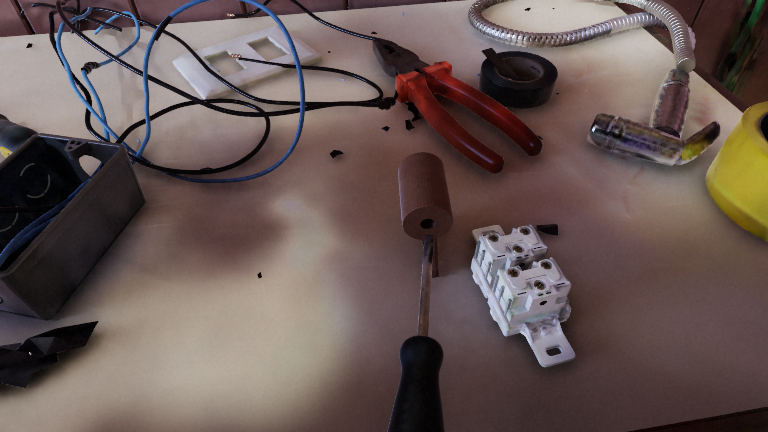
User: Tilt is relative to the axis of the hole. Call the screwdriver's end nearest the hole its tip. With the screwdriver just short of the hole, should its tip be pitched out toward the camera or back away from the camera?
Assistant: Out toward the camera
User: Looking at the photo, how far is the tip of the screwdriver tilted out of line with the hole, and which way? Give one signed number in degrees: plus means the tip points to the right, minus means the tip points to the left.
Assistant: 8.0°
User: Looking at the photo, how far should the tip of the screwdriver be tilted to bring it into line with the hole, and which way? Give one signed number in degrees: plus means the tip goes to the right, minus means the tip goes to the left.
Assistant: -8.0°
